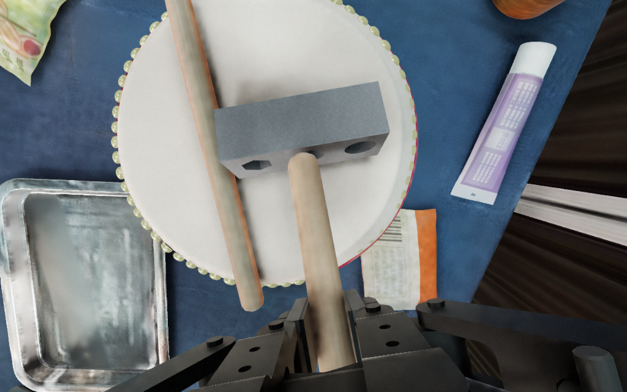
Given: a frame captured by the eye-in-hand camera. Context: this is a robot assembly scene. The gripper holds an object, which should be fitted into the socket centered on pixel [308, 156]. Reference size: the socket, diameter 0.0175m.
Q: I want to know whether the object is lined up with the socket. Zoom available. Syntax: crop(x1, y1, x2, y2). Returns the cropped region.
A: crop(210, 110, 370, 270)
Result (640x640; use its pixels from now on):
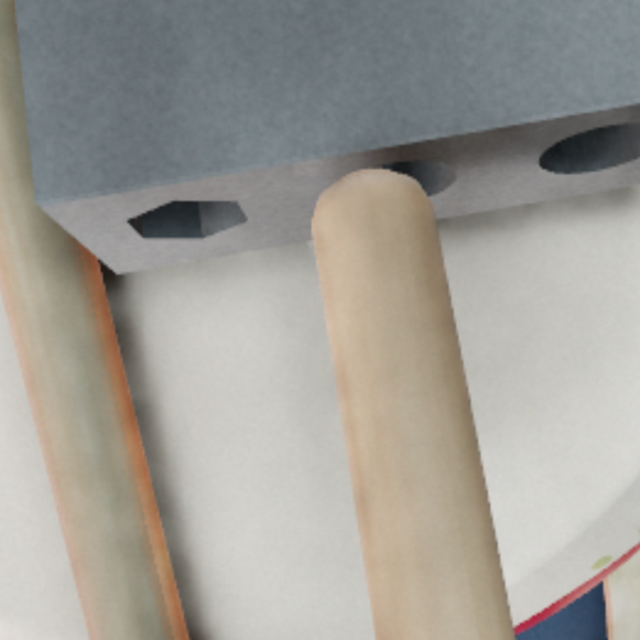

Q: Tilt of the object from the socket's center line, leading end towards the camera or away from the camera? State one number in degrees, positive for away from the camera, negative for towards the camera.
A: +5.2

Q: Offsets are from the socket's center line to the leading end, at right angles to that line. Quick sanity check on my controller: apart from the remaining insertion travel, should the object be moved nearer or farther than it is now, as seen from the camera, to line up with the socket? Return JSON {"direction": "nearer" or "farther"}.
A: {"direction": "farther"}

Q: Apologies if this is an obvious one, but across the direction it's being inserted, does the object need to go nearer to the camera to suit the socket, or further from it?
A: further
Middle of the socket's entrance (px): [395, 185]
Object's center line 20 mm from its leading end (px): [392, 330]
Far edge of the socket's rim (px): [397, 205]
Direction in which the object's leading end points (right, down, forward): [-0.17, -0.94, 0.29]
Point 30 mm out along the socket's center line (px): [431, 396]
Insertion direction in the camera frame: [-0.16, -0.97, 0.20]
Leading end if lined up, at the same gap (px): [398, 206]
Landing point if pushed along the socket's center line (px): [362, 159]
